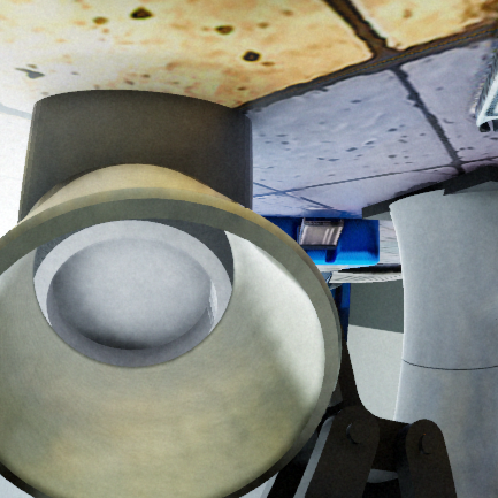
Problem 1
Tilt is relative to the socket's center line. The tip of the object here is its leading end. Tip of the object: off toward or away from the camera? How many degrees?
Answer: Away, 13.6°
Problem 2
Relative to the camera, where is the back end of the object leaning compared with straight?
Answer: Toward the camera
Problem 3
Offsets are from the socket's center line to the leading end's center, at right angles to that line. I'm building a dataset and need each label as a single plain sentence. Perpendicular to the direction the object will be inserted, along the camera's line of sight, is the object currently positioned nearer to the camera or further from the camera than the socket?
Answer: It is positioned nearer to the camera.
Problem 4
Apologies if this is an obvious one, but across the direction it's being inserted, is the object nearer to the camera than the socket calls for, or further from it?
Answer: nearer
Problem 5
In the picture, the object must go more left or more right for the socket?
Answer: More left
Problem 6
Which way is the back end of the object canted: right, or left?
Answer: It's canted right.
